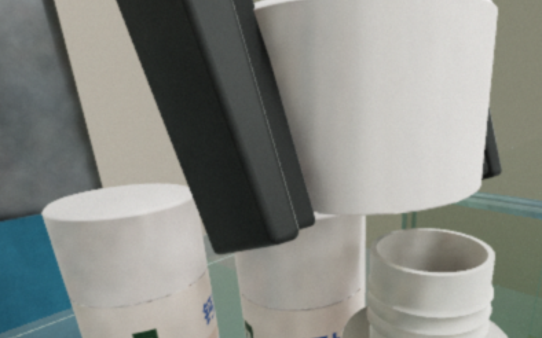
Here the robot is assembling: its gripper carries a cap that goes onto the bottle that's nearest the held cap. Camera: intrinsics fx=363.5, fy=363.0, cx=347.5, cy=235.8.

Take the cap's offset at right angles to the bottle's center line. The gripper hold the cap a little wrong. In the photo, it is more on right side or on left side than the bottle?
Left side
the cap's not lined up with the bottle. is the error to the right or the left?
to the left
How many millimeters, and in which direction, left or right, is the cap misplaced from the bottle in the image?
13.4 mm, left
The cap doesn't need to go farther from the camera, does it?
Yes, it does.
